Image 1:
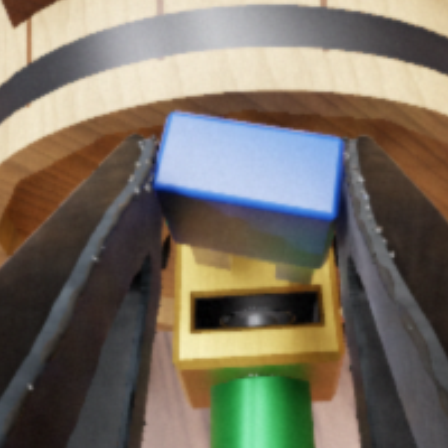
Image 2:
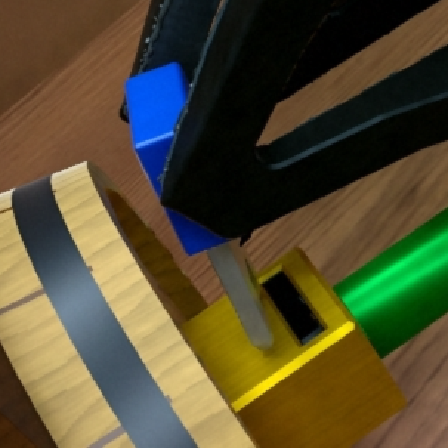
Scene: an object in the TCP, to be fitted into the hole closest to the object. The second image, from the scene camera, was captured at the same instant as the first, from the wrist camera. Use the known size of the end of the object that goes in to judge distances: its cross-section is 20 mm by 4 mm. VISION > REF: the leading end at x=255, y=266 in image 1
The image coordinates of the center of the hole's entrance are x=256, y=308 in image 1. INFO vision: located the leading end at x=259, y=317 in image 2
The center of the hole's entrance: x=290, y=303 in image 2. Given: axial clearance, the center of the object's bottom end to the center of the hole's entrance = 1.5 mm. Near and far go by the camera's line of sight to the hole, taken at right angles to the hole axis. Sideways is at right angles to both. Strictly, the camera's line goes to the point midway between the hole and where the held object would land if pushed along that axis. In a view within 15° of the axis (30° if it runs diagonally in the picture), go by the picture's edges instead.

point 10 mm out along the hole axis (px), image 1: x=255, y=287
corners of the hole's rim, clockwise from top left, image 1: x=193, y=294, x=318, y=287, x=322, y=323, x=192, y=330
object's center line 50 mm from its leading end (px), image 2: x=157, y=105
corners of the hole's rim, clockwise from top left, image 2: x=257, y=281, x=281, y=265, x=325, y=327, x=300, y=345
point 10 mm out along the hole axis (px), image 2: x=267, y=270
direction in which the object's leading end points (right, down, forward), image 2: [0.25, 0.75, 0.61]
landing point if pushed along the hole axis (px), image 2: x=262, y=322
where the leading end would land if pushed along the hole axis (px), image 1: x=255, y=269

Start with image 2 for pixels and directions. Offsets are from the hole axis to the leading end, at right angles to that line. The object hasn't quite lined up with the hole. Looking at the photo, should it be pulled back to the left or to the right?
It should be pulled back to the right.

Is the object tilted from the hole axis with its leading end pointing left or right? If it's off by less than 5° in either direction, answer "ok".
left

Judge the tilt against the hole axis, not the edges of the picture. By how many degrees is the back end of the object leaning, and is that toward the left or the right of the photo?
7.5°, toward the right.

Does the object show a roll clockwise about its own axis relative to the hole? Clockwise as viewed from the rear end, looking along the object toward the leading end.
yes

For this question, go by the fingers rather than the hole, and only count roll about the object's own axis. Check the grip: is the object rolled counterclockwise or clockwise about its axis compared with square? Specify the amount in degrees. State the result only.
clockwise, 9.3°
